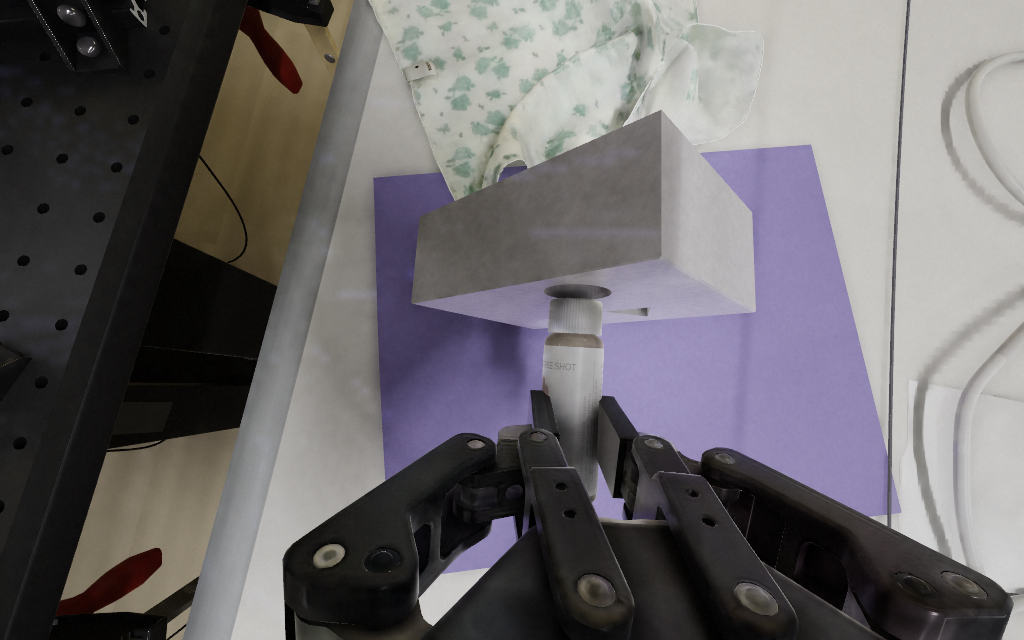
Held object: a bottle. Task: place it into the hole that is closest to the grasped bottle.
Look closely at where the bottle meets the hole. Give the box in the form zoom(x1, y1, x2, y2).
zoom(410, 250, 740, 580)
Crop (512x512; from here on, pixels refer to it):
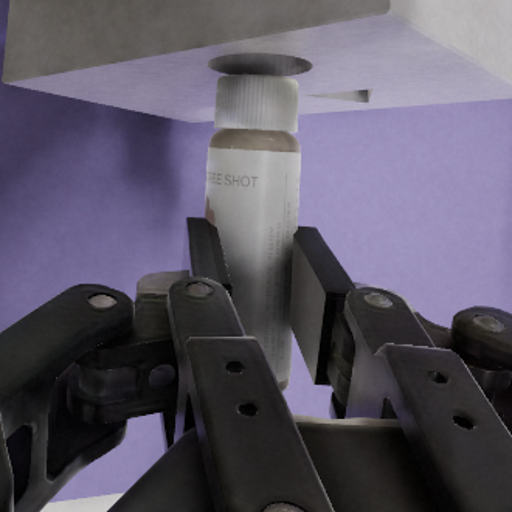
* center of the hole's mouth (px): (259, 66)
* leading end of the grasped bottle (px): (257, 78)
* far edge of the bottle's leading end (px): (257, 82)
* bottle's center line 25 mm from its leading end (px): (252, 174)
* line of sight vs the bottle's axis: 84°
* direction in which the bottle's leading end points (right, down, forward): [0.06, -1.00, 0.05]
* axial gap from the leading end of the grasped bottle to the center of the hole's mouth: 3 mm
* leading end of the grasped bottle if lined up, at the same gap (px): (258, 76)
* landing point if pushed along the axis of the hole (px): (257, 68)

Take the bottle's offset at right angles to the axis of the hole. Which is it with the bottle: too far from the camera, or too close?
Too far from the camera, 3 mm.

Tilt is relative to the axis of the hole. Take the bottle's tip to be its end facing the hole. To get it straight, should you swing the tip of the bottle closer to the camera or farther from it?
farther
